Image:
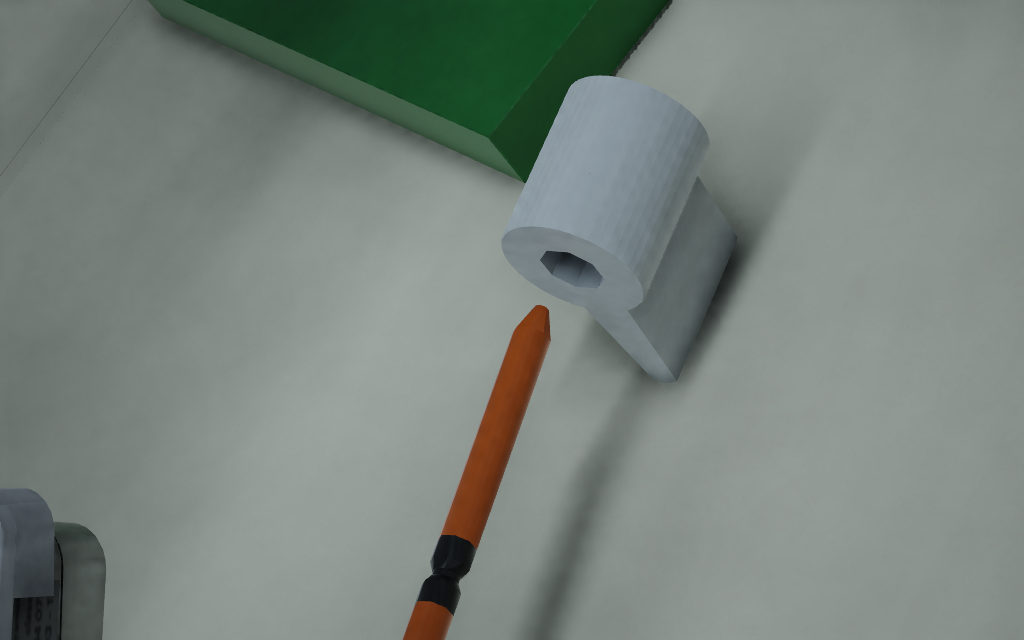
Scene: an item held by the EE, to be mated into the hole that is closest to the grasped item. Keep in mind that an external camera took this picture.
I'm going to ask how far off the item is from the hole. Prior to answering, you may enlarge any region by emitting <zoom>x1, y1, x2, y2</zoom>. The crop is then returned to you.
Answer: <zoom>370, 200, 700, 530</zoom>
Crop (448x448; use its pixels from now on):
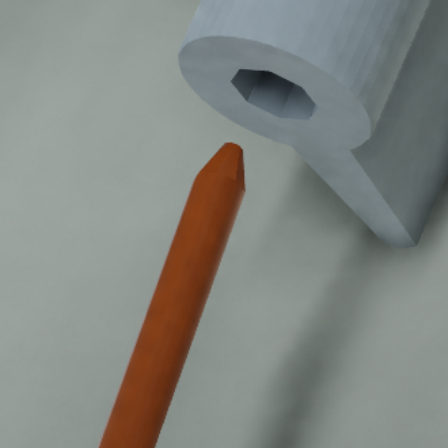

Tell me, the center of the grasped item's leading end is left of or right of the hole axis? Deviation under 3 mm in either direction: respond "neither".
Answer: neither

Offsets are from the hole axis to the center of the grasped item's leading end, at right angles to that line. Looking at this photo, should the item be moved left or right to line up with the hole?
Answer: It should be moved right.

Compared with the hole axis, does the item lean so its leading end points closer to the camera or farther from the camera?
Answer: farther

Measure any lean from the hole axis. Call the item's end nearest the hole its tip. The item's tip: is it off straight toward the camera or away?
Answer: Away, by 4.9°.

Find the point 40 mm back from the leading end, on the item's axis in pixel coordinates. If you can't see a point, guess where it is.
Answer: x=139, y=410

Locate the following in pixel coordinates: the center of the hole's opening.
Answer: x=274, y=94

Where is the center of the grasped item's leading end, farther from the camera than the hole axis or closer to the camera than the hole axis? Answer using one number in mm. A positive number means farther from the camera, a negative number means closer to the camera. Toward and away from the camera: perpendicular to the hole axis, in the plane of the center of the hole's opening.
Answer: -3

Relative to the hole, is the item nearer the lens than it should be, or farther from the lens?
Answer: Nearer

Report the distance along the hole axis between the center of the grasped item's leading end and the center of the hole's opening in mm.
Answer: 11 mm

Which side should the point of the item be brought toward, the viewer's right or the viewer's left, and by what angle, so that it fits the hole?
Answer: The viewer's right, 3.8°

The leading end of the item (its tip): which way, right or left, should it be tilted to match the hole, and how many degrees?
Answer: Right, 3.8°

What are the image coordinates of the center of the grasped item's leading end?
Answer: x=233, y=147

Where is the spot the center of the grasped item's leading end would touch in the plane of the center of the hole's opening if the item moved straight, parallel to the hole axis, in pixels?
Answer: x=263, y=79
